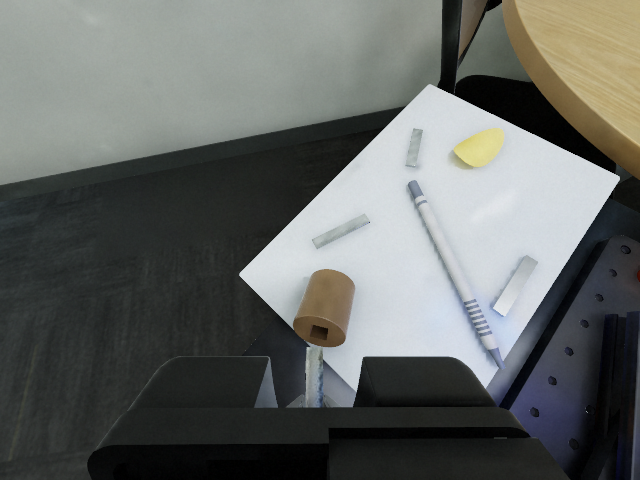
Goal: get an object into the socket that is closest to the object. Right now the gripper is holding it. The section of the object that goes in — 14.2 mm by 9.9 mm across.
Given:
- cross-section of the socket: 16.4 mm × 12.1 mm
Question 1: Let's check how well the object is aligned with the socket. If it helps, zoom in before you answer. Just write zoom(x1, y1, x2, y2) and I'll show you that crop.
zoom(240, 290, 390, 440)
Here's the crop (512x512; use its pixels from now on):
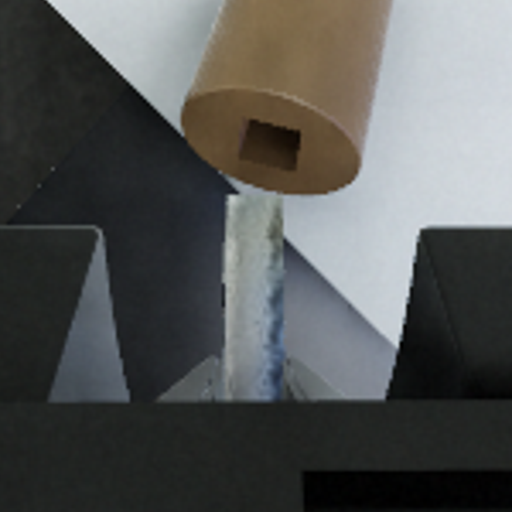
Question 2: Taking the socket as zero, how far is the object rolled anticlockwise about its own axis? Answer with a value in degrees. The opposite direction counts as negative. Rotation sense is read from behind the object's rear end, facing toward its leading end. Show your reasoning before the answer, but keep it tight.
Across its leading end, its midline runs from (226, 209) to (280, 210)
Matched to the socket, that would run from (226, 209) to (280, 210)
So it's rolled about 0°
So: 0
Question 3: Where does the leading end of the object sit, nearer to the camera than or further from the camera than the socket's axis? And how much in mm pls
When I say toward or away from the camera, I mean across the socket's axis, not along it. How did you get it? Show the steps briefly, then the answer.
Leading end at (253, 209), socket at (268, 145)
Gap along the axis ≈ 14.5 mm
Pushed straight in, it lands at (272, 139)
Its miss has a component of 6.7 px nearer to the camera
Scale that way ≈ 2.59 px/mm
Offset = 6.7 / 2.59 = 2.6 mm
So: 2.6 mm nearer
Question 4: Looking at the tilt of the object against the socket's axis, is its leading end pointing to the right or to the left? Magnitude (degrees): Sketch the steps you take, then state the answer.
Leading end at (253, 209)
20 mm back along its center line: (252, 329)
If it were straight, that would be at (221, 322)
The difference has a component of 31.8 px to the right
At about 6.0 px/mm, that's 31.8 / 6.0 = 5.3 mm
Its rear end leans asin(5.3 / 20) = 15° that way, so its leading end points to the left
So: 15° left
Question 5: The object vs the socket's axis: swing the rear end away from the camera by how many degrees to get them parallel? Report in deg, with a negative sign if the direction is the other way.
-2
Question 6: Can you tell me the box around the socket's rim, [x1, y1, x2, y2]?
[237, 115, 301, 173]
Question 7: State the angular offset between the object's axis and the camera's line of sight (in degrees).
68
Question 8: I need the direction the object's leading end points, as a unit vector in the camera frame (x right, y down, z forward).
[-0.01, -0.70, 0.71]
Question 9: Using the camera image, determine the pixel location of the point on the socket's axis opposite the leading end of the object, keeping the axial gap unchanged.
(248, 215)
